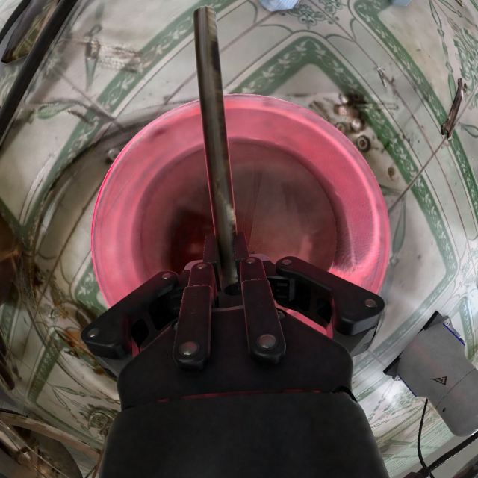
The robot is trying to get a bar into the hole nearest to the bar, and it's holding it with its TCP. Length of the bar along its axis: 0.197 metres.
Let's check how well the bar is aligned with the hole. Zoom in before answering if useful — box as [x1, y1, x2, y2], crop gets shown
[180, 200, 300, 320]
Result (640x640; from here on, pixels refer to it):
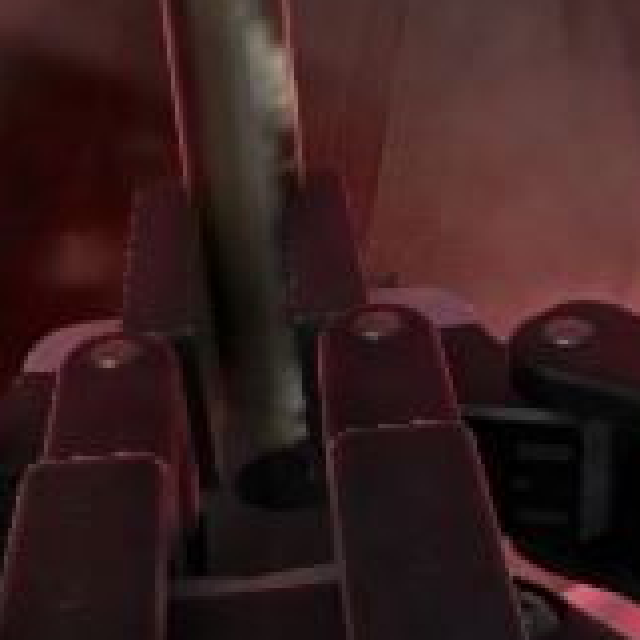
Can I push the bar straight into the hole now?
Not yet. Swing the bar's rear end 4 deg farther from the camera, pivoting on its leading end. Shift the bar 1.8 mm right and 1.6 mm closer to the camera. Then guide it straight in.
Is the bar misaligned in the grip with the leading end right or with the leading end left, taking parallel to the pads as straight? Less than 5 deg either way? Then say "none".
none
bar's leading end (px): (275, 436)
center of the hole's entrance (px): (291, 480)
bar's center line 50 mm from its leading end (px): (234, 88)
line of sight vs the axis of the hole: 60 deg
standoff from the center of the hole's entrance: 6.2 mm
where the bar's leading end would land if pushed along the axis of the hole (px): (278, 475)
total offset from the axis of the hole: 2.4 mm
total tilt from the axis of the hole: 4 deg
